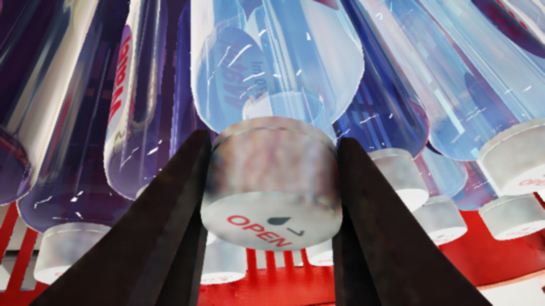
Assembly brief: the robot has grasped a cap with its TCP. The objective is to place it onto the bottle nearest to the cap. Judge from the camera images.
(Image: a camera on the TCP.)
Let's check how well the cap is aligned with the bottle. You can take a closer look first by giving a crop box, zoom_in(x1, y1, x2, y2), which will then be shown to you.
zoom_in(90, 16, 380, 306)
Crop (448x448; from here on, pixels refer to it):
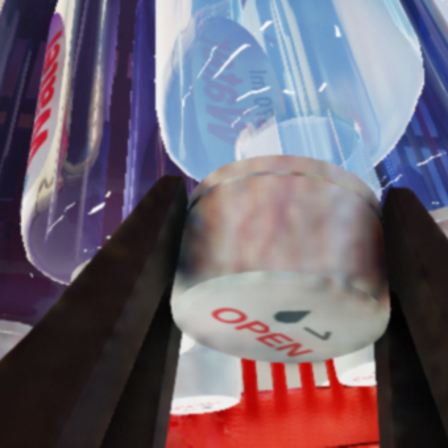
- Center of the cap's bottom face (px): (284, 219)
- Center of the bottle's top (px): (314, 216)
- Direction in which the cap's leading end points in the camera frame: [0.04, -0.80, 0.60]
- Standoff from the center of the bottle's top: 6 mm
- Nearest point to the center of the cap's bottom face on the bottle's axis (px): (320, 241)
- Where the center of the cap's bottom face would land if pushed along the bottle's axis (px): (279, 193)

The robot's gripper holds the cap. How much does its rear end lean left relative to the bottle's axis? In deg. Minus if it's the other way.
10

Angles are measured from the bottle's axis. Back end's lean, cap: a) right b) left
b

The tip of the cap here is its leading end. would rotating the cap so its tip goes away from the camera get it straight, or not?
no

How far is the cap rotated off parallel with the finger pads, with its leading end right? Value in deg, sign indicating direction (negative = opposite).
1

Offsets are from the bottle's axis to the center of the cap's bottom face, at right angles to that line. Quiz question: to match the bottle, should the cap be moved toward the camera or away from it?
Away from it
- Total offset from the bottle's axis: 11 mm
